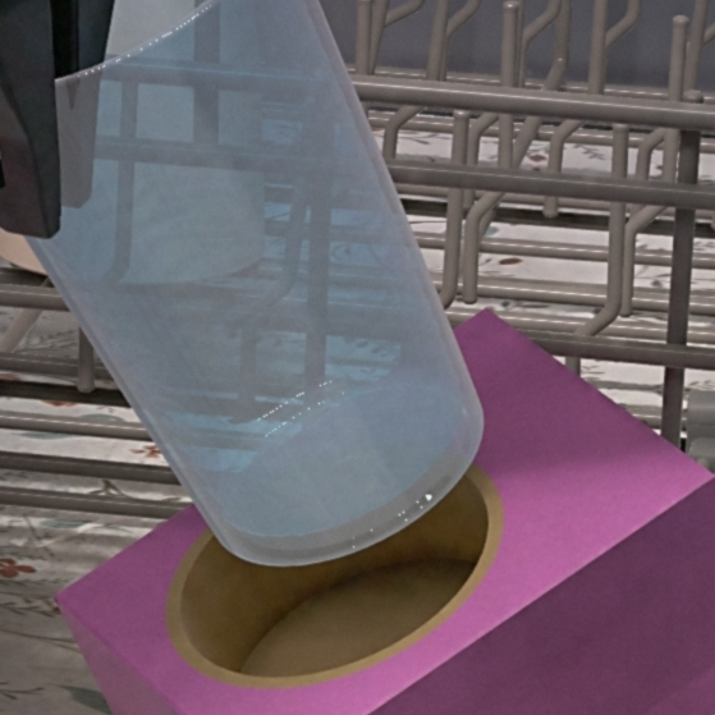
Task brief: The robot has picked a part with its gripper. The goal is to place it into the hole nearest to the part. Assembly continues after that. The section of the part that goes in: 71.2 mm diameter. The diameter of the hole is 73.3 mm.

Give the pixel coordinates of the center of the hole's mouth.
[333, 563]
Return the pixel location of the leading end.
[349, 472]
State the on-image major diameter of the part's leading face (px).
295
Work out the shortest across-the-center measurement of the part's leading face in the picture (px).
152
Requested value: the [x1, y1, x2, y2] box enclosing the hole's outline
[180, 454, 488, 676]
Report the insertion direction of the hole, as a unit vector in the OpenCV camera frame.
[0.32, 0.74, 0.59]
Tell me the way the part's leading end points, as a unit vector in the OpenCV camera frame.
[0.38, 0.76, 0.53]
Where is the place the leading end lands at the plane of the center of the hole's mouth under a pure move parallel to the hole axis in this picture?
[363, 502]
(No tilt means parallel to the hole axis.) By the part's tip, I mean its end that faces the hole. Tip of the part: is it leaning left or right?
Right.
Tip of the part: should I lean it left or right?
Left.
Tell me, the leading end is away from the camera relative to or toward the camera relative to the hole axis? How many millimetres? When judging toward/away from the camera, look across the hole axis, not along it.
16.3 mm away
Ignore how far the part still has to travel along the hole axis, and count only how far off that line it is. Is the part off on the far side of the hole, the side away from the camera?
Yes
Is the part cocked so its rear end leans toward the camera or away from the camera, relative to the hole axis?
away
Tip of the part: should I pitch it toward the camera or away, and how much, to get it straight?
Away, 4°
